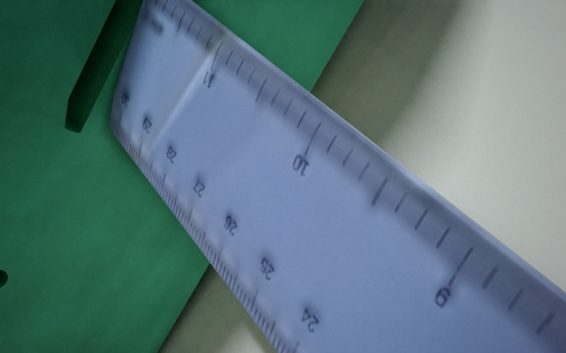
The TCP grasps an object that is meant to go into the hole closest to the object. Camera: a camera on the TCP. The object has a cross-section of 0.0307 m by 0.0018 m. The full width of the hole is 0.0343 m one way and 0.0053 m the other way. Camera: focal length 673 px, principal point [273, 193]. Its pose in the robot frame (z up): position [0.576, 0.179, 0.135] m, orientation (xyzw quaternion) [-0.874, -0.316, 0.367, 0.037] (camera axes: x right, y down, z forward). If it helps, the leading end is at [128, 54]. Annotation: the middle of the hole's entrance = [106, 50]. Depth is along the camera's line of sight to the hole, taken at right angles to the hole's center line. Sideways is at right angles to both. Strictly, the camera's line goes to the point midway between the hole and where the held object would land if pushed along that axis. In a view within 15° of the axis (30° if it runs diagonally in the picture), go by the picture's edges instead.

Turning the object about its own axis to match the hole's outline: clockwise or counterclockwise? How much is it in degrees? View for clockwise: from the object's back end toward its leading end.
Clockwise, 11 degrees
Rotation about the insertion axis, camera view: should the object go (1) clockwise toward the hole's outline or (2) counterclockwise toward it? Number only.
1
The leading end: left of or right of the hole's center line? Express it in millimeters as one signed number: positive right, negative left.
2.5
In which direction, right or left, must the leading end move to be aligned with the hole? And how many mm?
Left, 2.5 mm
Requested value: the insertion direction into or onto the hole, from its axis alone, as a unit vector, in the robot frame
[-1.00, 0.00, 0.00]
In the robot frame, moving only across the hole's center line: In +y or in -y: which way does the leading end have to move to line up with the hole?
-y
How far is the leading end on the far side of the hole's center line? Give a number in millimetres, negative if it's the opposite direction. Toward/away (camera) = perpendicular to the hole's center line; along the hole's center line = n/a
2.5
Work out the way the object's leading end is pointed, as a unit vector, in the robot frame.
[-1.00, 0.02, -0.01]
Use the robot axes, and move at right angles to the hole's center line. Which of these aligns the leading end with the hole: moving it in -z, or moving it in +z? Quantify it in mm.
+z, 3.0 mm
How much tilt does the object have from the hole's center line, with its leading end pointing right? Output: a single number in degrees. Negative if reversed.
1
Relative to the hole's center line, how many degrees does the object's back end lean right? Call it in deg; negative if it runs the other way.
-1
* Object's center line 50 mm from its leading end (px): [266, 200]
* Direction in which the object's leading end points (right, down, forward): [-0.51, -0.53, 0.67]
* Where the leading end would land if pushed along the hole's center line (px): [124, 50]
